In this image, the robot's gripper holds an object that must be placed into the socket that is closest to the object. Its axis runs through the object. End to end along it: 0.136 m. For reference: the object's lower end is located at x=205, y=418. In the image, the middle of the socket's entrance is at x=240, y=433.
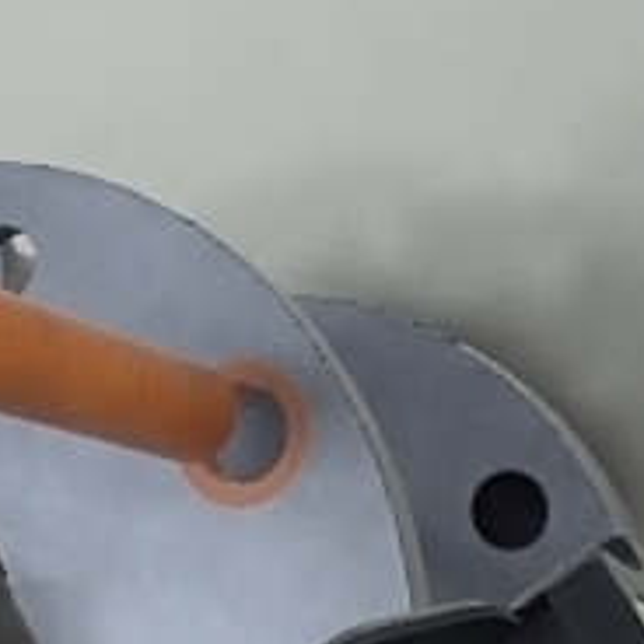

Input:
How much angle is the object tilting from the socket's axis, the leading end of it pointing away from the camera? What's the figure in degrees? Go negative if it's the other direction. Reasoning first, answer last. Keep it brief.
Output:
Leading end at x=205, y=418
30 mm back along its center line: x=86, y=379
If it were straight, that would be at x=85, y=383
The difference has a component of 0.4 px towards the camera
At about 7.98 px/mm, that's 0.4 / 7.98 = 0.1 mm
Its back end leans asin(0.1 / 30) = 0° that way
So: 0
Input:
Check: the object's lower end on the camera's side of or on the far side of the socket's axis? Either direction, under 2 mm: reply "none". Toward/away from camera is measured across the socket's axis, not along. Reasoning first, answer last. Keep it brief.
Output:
Leading end at x=205, y=418, socket at x=240, y=433
Gap along the axis ≈ 4.7 mm
Pushed straight in, it lands at x=222, y=422
Its miss has a component of 20.8 px away from the camera
Scale that way ≈ 7.41 px/mm
Offset = 20.8 / 7.41 = 2.8 mm
So: far side
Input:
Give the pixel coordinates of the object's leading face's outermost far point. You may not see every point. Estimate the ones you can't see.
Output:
x=170, y=408
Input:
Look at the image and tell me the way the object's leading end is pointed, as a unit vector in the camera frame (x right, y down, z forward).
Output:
[0.48, 0.23, 0.85]
